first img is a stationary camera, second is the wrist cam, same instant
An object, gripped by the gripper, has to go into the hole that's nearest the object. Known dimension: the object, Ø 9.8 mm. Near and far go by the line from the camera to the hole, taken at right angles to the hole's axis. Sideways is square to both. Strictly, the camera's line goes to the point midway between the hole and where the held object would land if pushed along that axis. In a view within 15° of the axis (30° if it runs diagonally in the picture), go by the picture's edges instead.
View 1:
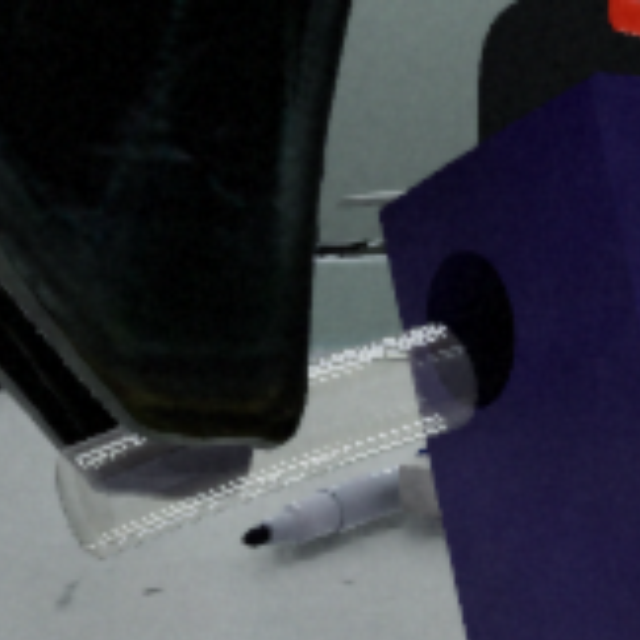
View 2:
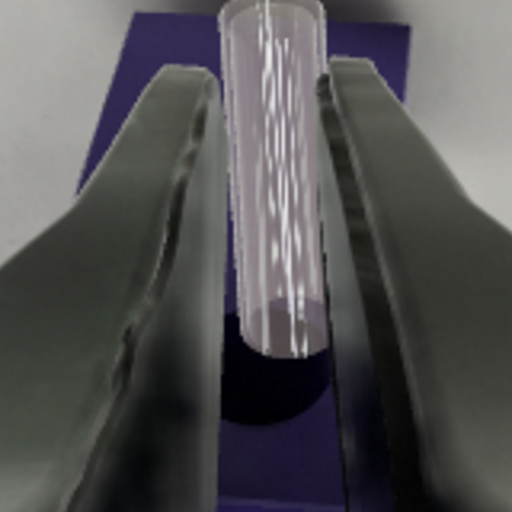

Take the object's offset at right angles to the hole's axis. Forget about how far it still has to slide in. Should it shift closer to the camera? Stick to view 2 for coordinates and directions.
Yes
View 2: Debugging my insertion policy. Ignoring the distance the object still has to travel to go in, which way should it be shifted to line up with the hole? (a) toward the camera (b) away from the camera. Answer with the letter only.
a
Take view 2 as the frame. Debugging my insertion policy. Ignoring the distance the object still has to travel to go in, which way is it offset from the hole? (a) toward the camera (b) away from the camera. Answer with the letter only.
b
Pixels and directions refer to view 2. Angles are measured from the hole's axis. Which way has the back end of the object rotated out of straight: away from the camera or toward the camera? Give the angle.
Away from the camera, 8°
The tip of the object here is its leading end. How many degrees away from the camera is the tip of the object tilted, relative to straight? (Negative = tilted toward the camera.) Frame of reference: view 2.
-8°
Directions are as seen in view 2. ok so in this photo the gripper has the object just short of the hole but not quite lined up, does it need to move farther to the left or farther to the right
farther to the left
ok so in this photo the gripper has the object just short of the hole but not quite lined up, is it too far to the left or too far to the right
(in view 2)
too far to the right
